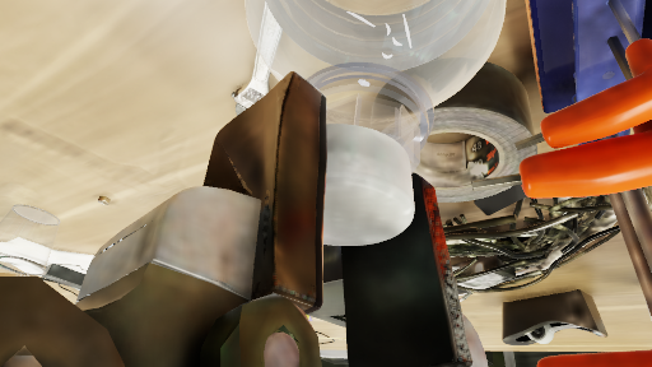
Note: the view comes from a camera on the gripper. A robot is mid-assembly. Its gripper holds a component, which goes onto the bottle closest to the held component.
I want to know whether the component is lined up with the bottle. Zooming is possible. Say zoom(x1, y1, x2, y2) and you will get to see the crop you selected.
zoom(160, 40, 460, 340)
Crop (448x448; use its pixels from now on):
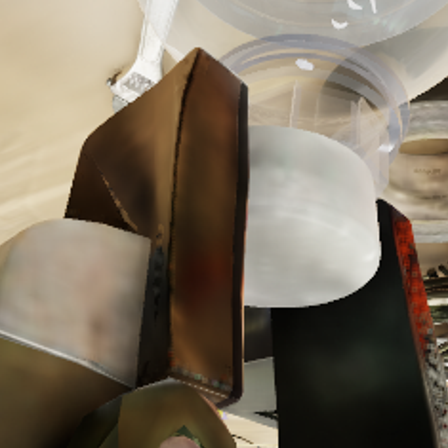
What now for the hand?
Tilt the component's back end 3° to the left, pivoting on its leading end. Shift the component 4.2 mm to the right. Then push it straight on.
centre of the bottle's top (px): (301, 183)
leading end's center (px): (268, 190)
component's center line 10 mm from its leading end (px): (263, 259)
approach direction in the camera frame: [0.13, -0.84, 0.52]
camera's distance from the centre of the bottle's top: 8.1 cm
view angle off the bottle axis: 55°
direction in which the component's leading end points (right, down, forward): [0.08, -0.85, 0.52]
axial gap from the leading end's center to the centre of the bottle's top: 1.8 mm
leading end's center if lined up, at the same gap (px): (300, 195)
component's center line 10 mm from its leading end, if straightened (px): (259, 258)
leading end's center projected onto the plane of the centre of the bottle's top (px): (270, 179)
